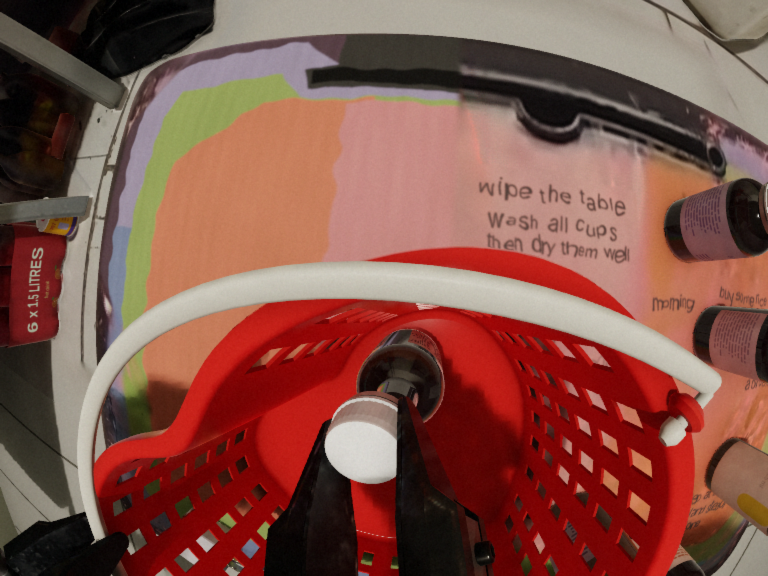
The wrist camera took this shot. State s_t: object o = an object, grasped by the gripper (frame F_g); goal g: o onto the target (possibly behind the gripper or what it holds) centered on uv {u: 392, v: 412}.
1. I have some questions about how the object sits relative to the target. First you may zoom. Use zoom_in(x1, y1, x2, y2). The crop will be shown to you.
zoom_in(320, 360, 440, 480)
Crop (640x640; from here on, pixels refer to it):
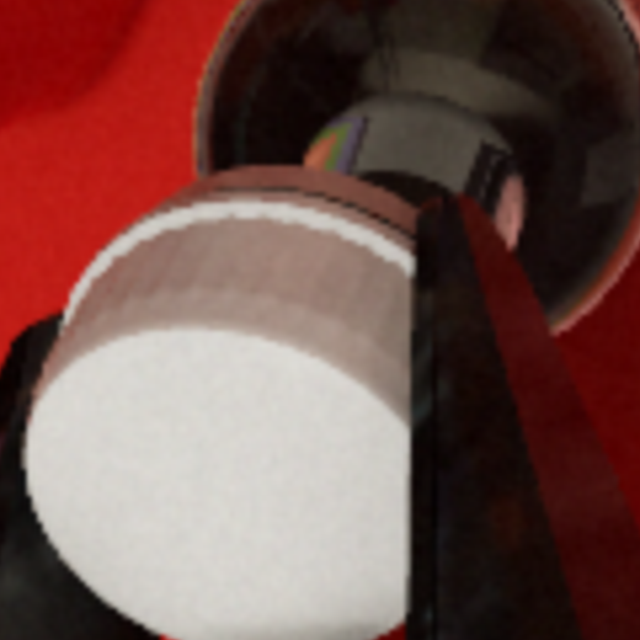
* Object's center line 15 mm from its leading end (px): x=231, y=504
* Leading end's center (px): x=303, y=333
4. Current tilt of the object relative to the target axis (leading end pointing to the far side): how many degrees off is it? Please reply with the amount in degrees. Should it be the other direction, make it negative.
-12
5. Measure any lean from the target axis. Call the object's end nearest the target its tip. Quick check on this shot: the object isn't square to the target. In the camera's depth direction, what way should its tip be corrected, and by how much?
Away from the camera, 12°
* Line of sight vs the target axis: 22°
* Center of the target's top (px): x=386, y=282
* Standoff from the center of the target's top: 14 mm
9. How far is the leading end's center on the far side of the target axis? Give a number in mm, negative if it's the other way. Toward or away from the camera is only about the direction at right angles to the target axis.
-1
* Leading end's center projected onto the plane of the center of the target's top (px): x=337, y=246
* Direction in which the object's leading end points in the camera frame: [0.20, -0.19, 0.96]
